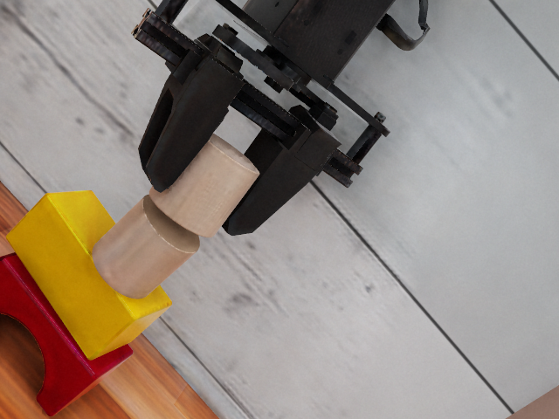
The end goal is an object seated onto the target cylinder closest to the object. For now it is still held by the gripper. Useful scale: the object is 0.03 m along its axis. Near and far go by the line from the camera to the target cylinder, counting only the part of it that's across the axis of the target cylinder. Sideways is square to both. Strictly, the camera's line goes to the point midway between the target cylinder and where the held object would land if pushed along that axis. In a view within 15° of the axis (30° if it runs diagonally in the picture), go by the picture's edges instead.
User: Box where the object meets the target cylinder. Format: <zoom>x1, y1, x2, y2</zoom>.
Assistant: <zoom>90, 130, 250, 290</zoom>
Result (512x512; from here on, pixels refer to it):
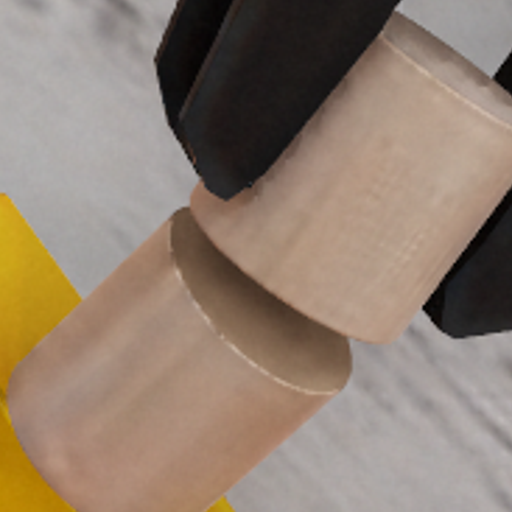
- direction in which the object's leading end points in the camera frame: [-0.60, 0.79, 0.16]
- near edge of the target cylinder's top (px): x=221, y=335
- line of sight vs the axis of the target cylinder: 64°
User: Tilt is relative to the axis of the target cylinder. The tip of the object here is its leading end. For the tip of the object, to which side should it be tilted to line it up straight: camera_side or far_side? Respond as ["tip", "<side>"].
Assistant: ["tip", "far_side"]
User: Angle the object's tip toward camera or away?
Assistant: away
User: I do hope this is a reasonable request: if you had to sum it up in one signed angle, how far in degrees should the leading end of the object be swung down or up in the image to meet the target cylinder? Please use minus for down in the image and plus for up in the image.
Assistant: +11°
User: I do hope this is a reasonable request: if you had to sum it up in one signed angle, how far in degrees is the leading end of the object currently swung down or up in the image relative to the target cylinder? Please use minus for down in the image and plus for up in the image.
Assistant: -11°
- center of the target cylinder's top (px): x=264, y=296
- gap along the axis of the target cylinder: 5.2 mm
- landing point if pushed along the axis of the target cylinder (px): x=263, y=296
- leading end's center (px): x=293, y=269
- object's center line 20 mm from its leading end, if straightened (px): x=412, y=159
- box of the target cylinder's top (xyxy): [170, 203, 354, 394]
